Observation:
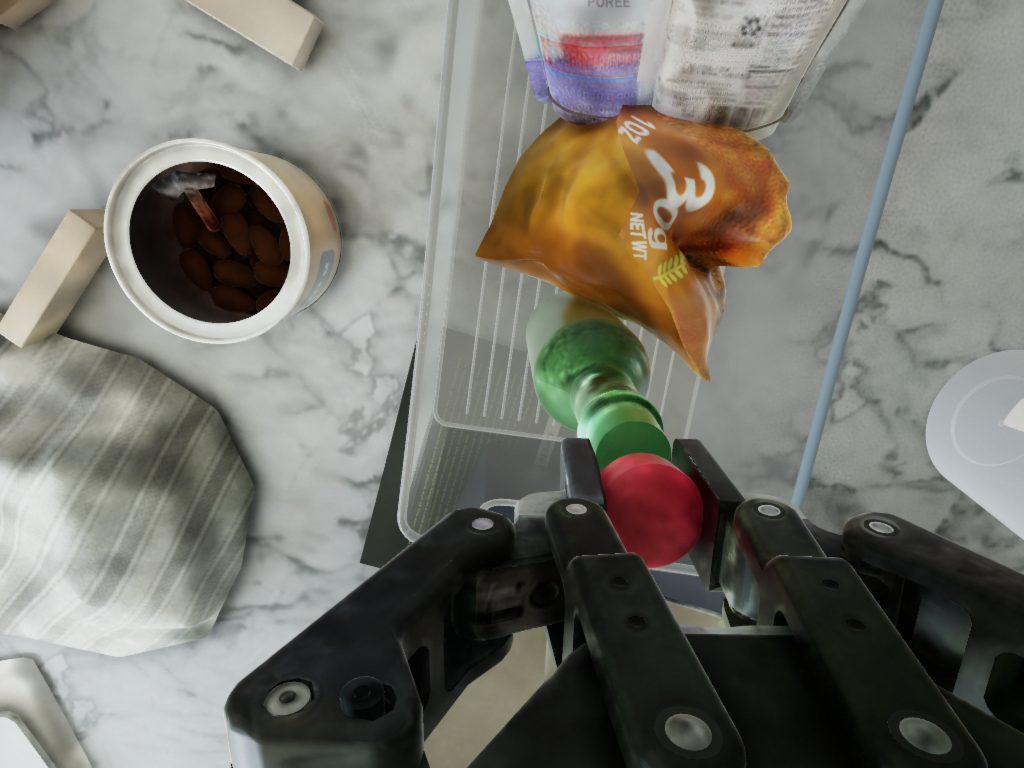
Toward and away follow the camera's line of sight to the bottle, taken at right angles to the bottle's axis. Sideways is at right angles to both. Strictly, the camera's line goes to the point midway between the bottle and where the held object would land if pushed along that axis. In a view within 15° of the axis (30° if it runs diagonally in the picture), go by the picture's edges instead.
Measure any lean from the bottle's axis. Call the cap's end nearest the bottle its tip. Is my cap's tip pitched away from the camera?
Yes.

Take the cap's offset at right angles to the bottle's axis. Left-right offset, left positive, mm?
4 mm

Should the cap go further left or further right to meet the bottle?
right

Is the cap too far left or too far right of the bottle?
left

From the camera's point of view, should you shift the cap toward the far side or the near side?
The near side

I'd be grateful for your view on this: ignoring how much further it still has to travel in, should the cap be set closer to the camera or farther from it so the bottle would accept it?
closer

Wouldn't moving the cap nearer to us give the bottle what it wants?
Yes

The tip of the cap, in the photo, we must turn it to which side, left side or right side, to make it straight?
right

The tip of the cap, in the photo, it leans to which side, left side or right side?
left

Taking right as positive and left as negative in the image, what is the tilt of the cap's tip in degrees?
-5°
